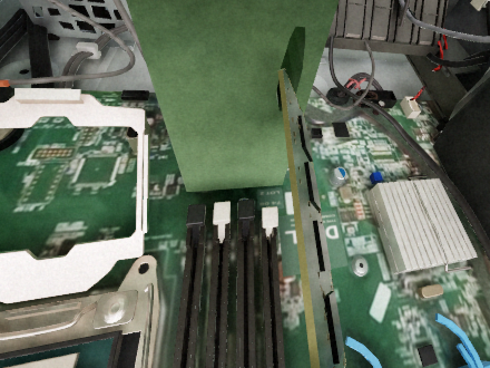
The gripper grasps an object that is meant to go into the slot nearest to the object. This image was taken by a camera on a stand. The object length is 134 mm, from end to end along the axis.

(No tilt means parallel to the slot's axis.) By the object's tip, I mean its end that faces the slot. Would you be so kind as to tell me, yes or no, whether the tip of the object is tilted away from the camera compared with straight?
No
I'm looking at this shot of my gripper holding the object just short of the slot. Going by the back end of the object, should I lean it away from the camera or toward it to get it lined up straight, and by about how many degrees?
Toward the camera, 7°
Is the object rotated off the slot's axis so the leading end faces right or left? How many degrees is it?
right, 1°
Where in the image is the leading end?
(293, 95)
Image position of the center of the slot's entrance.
(290, 75)
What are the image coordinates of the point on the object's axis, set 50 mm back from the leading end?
(325, 312)
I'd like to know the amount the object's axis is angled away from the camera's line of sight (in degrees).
55°
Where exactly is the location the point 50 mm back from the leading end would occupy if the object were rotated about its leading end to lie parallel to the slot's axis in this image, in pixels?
(330, 312)
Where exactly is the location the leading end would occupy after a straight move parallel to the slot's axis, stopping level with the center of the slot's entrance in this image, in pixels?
(290, 75)
